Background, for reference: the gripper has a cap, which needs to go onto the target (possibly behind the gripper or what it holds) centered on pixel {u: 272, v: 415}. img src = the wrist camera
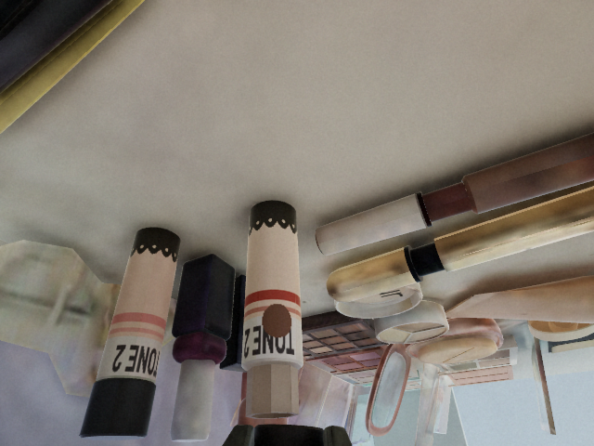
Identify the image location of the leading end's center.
(289, 427)

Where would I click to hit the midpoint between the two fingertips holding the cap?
(288, 441)

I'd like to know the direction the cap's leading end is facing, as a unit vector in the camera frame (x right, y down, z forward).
[0.04, -0.83, 0.56]

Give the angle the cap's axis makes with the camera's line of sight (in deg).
86.1°

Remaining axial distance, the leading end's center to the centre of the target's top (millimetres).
3 mm

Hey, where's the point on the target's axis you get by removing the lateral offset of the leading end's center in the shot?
(272, 428)

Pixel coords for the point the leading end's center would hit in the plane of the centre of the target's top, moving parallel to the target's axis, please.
(289, 414)

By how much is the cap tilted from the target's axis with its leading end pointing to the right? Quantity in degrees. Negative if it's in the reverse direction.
4.6

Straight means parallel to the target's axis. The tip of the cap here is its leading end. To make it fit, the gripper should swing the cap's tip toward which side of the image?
Left

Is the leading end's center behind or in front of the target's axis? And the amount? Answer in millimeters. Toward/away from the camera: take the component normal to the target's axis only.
Can't tell exactly from this view: probably between 10 mm in front and 0 mm. A closer look or another angle would help.

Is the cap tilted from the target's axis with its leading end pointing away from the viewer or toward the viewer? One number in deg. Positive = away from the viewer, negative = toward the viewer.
-0.8

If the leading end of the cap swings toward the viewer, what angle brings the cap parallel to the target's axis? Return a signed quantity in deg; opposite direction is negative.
-0.8
